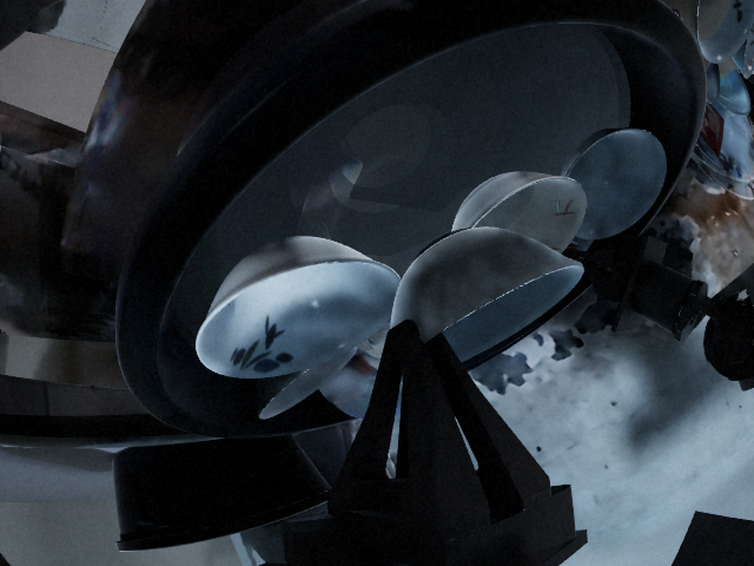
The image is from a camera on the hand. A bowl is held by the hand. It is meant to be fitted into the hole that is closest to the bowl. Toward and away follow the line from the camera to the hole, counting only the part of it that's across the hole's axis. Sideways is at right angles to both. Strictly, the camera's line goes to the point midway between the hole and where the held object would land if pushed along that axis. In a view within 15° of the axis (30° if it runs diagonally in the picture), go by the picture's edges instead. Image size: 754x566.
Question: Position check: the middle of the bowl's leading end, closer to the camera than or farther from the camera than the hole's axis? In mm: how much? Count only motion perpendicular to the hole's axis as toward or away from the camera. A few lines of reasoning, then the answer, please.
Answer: Leading end at [446, 254], hole at [395, 162]
Gap along the axis ≈ 67.5 mm
Pushed straight in, it lands at [392, 175]
Its miss has a component of 8.7 px farther from the camera
Scale that way ≈ 1.06 px/mm
Offset = 8.7 / 1.06 = 8.2 mm
=> 8.2 mm farther
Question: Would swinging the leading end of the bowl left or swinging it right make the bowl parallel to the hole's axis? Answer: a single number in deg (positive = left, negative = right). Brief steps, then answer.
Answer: Leading end at [446, 254]
30 mm back along its center line: [473, 301]
If it were straight, that would be at [475, 300]
The difference has a component of 2.4 px left
At about 1.98 px/mm, that's 2.4 / 1.98 = 1.2 mm
Its tail end leans asin(1.2 / 30) = 2° that way, so its leading end points right
=> 2
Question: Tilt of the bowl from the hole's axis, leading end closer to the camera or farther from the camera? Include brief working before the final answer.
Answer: If it were straight, the bowl would be seen about 64° from end-on
It's seen about 66° from end-on
Its tail end leans 66 - 64 = 2° farther from the camera, so its leading end points closer to the camera
=> Closer
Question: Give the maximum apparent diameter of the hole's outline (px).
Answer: 136
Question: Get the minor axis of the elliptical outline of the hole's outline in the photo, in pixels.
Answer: 94
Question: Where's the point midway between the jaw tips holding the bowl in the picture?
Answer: [410, 325]
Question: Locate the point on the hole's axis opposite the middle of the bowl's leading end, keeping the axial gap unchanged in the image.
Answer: [452, 242]
